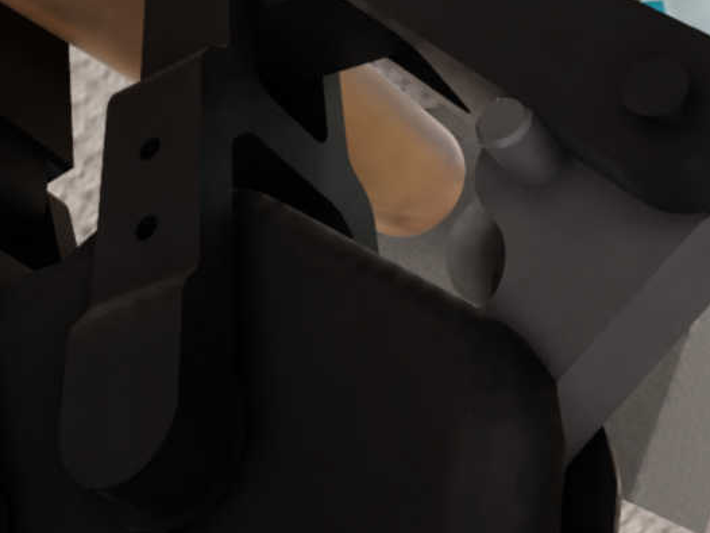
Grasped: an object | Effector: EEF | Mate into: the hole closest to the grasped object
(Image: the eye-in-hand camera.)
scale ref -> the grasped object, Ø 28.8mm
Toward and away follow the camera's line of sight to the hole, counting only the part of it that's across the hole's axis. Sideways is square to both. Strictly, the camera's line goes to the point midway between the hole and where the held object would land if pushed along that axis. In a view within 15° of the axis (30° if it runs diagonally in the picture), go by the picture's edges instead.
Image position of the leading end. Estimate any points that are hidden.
(408, 178)

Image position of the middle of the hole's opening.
(502, 247)

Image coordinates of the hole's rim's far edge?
(458, 216)

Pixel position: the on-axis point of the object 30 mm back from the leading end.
(351, 136)

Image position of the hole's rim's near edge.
(550, 280)

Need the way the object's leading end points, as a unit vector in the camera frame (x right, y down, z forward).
[0.52, 0.38, 0.76]

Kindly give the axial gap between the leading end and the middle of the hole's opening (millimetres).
30 mm

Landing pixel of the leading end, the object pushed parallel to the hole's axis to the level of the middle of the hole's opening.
(473, 222)

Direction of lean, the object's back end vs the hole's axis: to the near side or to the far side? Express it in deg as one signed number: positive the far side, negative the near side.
-10.2

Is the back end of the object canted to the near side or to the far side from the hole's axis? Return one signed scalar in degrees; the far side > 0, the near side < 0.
-10.2

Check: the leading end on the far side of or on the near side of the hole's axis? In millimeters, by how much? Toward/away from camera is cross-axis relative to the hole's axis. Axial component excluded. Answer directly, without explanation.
Far side, 11 mm
